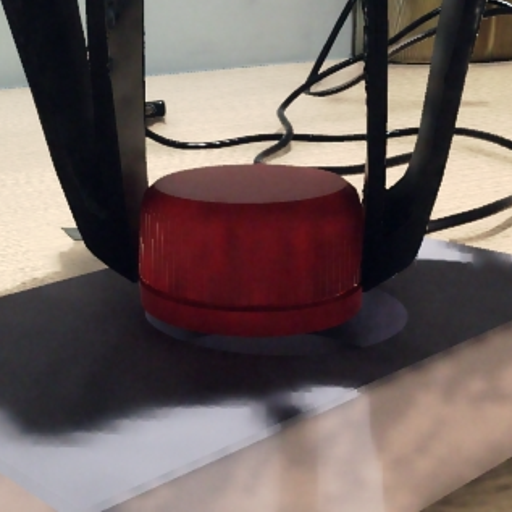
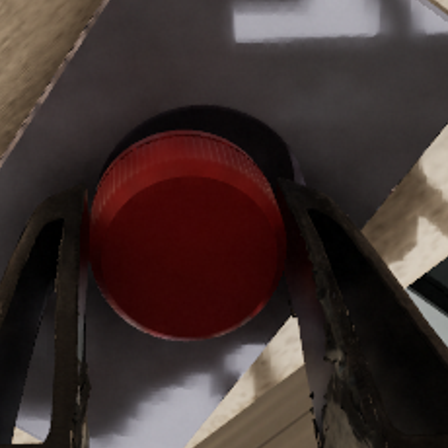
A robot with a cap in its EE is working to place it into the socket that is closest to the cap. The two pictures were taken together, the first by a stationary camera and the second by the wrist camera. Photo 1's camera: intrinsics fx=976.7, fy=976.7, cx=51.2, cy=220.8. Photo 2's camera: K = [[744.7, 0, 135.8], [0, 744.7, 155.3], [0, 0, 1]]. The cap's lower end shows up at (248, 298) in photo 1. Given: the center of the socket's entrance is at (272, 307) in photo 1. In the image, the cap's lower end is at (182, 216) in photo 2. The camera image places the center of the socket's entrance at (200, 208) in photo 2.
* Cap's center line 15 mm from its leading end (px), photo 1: (248, 195)
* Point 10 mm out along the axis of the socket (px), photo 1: (272, 240)
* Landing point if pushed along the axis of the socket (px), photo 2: (181, 213)
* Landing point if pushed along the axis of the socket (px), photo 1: (248, 308)
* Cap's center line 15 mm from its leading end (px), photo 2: (188, 253)

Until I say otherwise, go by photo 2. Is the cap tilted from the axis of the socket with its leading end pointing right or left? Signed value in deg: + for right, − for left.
0.1

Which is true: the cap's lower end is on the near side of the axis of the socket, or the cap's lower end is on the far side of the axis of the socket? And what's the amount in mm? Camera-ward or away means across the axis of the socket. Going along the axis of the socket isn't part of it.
0 mm
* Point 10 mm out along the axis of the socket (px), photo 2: (205, 231)
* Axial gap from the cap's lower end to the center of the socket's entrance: 1 mm

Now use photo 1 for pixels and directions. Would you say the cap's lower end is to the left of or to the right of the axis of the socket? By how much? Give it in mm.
Left, 3 mm

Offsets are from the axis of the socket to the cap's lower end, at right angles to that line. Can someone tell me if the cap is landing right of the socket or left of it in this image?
It's landing left of it.
